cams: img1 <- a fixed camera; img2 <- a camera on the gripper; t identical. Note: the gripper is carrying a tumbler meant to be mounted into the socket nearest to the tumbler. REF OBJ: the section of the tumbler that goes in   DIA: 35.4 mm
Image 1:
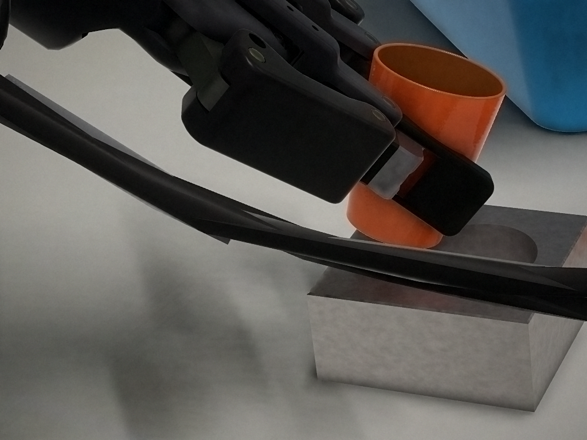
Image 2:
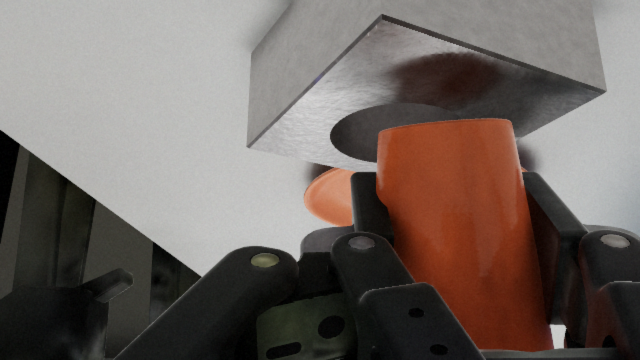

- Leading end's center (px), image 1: [393, 227]
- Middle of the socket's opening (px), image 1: [477, 254]
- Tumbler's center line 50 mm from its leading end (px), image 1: [437, 78]
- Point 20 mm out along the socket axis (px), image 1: [472, 197]
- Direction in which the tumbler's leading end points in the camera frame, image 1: [-0.25, 0.89, 0.38]
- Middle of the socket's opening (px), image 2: [398, 136]
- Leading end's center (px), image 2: [443, 126]
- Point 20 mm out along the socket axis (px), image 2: [401, 205]
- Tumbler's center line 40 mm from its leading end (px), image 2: [456, 299]
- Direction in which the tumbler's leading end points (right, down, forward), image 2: [-0.07, -1.00, 0.02]
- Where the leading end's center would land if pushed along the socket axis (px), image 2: [441, 91]
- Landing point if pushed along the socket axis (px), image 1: [395, 252]
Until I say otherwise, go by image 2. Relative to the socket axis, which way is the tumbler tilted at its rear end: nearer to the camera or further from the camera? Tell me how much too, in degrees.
Further, 22°
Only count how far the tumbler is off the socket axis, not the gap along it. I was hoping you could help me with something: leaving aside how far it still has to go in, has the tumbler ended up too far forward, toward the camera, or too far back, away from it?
forward
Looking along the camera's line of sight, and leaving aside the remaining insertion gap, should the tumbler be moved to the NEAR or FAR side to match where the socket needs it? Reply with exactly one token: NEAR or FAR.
FAR
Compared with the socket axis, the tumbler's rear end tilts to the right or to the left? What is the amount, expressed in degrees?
Right, 1°
